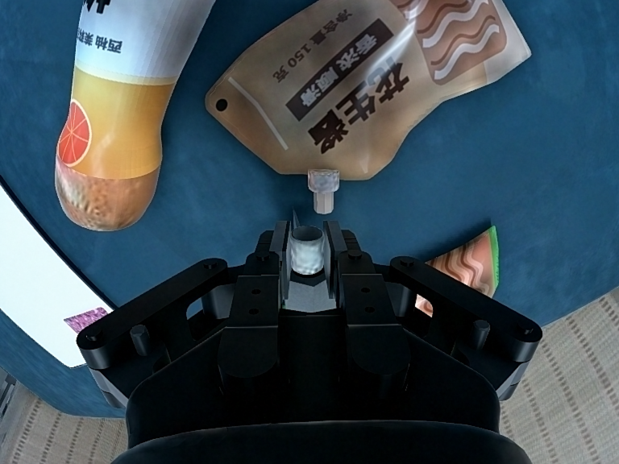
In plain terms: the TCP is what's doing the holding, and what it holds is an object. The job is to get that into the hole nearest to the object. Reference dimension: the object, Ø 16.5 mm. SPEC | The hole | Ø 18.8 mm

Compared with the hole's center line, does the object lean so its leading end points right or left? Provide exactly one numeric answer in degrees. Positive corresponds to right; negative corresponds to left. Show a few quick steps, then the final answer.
Leading end at [307, 265]
10 mm back along its center line: [307, 249]
If it were straight, that would be at [306, 250]
The difference has a component of 0.3 px right
At about 2.08 px/mm, that's 0.3 / 2.08 = 0.1 mm
Its tail end leans asin(0.1 / 10) = 1° that way, so its leading end points left
So: -1
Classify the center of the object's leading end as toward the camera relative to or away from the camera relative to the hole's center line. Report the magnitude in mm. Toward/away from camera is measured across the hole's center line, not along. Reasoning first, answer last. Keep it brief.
Leading end at [307, 265], hole at [308, 265]
Gap along the axis ≈ 5.1 mm
Pushed straight in, it lands at [307, 273]
Its miss has a component of 7.5 px toward the camera
Scale that way ≈ 1.27 px/mm
Offset = 7.5 / 1.27 = 5.9 mm
So: Toward, 5.9 mm
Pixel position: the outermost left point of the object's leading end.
[290, 266]
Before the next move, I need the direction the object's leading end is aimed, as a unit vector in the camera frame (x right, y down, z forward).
[0.00, 0.85, 0.52]
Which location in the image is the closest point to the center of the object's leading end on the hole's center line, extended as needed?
[308, 258]
